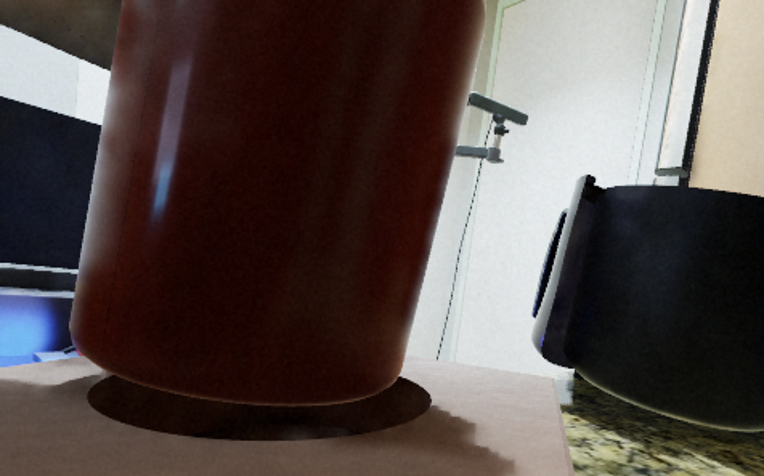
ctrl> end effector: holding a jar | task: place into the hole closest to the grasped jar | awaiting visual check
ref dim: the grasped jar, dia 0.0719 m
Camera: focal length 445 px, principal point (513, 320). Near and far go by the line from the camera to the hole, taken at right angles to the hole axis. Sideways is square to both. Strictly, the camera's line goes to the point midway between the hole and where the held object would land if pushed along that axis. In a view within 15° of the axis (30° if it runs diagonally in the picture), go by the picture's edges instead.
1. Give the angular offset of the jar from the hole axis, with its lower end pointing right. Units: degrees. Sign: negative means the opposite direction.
-5
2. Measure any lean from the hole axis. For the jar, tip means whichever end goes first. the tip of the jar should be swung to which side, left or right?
right
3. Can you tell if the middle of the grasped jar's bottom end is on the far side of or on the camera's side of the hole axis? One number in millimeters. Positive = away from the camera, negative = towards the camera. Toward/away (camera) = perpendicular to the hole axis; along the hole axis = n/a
+5.2
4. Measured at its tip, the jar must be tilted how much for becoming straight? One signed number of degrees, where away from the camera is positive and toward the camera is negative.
-5°
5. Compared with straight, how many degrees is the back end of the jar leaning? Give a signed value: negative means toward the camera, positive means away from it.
-5°
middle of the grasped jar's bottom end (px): (259, 358)
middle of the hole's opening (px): (286, 387)
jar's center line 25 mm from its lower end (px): (279, 265)
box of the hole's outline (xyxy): [87, 356, 431, 440]
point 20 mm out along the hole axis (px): (294, 311)
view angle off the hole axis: 75°
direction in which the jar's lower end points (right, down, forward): [-0.26, 0.96, 0.10]
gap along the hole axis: 6.1 mm
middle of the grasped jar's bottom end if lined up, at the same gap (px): (288, 364)
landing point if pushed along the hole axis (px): (257, 381)
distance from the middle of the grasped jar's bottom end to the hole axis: 8.6 mm
